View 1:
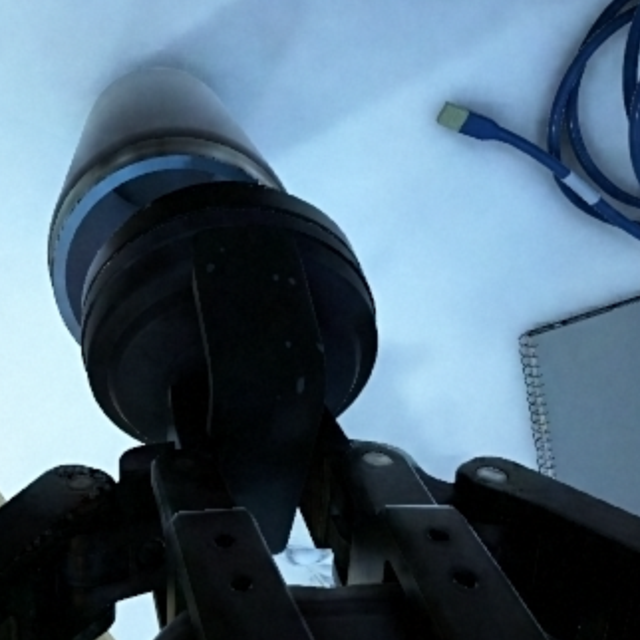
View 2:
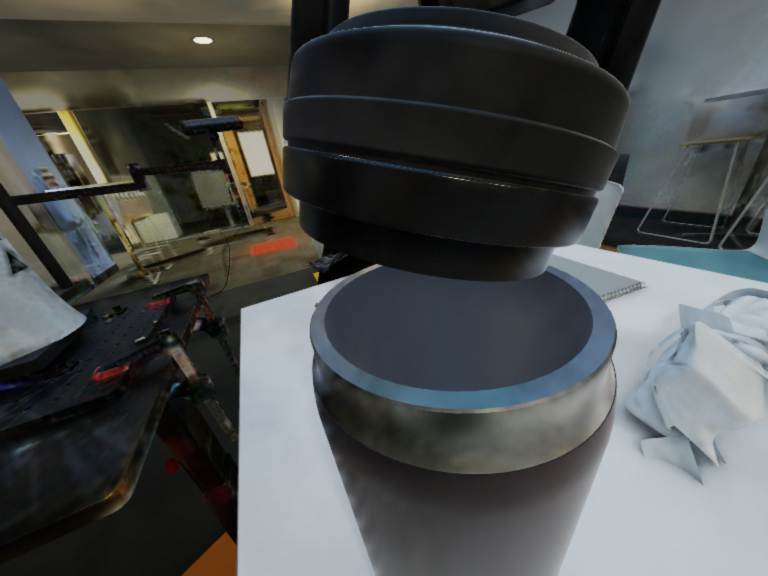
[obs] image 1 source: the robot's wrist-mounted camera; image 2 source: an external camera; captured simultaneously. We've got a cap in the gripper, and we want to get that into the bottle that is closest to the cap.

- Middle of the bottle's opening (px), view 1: [177, 279]
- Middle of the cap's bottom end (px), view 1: [217, 286]
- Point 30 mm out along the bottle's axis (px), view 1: [184, 321]
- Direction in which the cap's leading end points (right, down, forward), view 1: [-0.05, -0.65, 0.76]
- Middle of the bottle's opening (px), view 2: [443, 296]
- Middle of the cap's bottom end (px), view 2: [419, 232]
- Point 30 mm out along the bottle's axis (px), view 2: [439, 188]
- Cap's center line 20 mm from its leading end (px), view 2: [435, 159]
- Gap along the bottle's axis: 17.0 mm
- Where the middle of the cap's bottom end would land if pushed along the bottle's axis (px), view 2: [423, 282]
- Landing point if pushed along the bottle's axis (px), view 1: [211, 265]
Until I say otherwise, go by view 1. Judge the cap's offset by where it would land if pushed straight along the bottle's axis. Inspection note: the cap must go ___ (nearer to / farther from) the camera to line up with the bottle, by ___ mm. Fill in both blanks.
Farther from, 2.3 mm
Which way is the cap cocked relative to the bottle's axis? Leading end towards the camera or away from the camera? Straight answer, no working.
Towards
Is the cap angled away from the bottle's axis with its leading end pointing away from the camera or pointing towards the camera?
Towards
